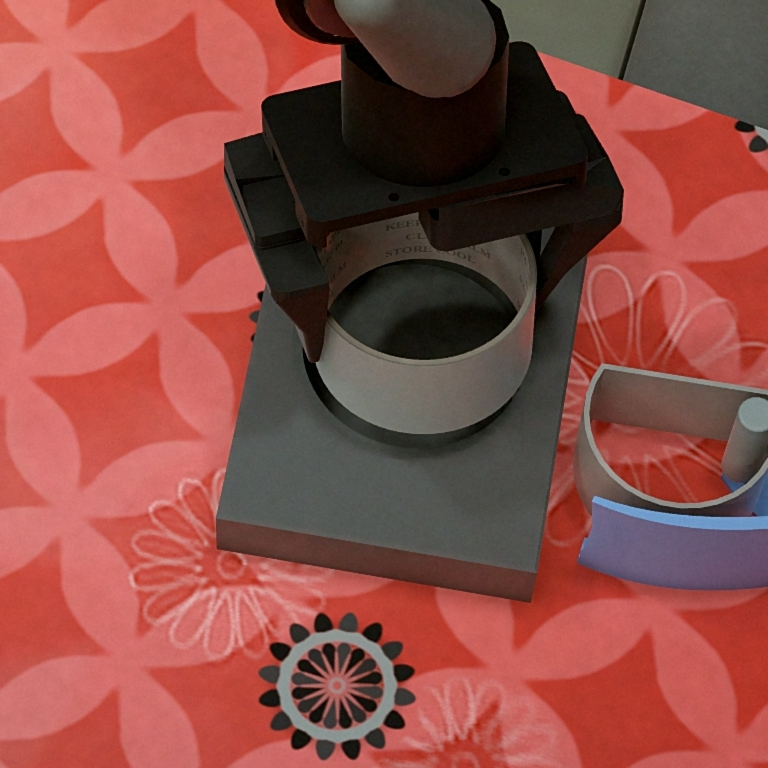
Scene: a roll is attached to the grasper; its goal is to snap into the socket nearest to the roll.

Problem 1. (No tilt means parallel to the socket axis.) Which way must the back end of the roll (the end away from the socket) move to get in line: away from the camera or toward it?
Toward it

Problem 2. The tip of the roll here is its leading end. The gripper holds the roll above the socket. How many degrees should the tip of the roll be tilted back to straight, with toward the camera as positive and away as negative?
-7°

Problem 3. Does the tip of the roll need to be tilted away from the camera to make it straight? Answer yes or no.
yes

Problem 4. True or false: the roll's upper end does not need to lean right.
false

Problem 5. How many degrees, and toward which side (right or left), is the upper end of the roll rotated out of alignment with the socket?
3° to the left

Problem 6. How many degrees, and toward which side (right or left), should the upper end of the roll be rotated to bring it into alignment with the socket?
3° to the right

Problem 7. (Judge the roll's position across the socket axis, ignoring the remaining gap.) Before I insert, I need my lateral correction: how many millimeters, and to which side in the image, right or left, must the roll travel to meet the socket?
2.6 mm, left

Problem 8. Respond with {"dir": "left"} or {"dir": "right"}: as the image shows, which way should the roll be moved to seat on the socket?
{"dir": "left"}

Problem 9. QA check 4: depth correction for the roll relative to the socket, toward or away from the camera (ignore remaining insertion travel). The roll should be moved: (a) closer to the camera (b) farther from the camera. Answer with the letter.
b
